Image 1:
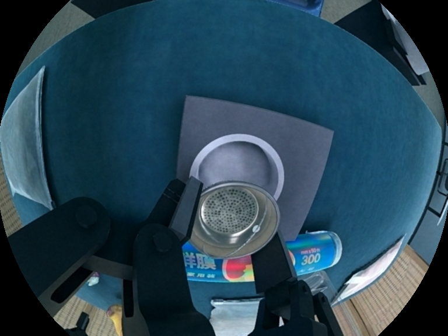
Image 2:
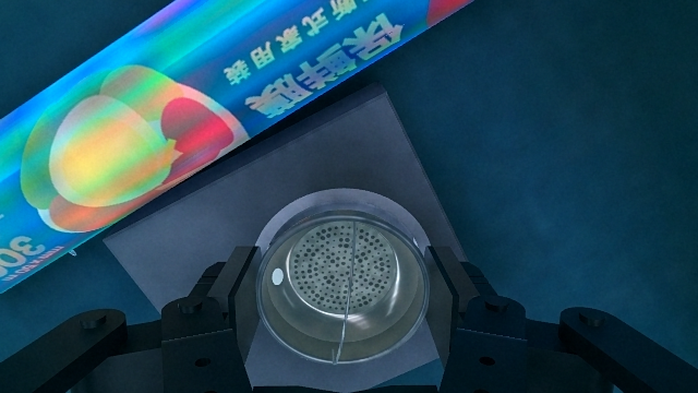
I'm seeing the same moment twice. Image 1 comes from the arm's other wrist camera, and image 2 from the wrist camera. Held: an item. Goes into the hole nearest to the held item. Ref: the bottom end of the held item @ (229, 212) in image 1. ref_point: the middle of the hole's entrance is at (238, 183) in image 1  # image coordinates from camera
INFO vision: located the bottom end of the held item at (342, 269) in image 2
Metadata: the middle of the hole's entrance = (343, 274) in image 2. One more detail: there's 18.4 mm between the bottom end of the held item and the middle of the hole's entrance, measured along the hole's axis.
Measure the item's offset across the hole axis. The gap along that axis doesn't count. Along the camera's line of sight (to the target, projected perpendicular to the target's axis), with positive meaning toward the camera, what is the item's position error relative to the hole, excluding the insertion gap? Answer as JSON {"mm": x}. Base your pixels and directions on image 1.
{"mm": -8.6}
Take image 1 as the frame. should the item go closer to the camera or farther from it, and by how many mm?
closer to the camera, 8.6 mm
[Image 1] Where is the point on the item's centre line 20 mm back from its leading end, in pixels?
(234, 234)
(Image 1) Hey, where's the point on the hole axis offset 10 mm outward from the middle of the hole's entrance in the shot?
(240, 189)
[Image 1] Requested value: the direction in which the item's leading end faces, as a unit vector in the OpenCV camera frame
[-0.07, -0.30, 0.95]
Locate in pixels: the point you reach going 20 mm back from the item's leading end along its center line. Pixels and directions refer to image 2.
(343, 305)
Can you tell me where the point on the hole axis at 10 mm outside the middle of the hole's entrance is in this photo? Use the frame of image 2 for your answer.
(343, 289)
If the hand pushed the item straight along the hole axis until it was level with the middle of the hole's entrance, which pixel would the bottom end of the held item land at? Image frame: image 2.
(341, 243)
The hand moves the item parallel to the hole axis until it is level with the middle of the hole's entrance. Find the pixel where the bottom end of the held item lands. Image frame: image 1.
(227, 197)
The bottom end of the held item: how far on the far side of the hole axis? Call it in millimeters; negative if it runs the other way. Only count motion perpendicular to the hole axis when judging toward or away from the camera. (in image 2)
-12.6
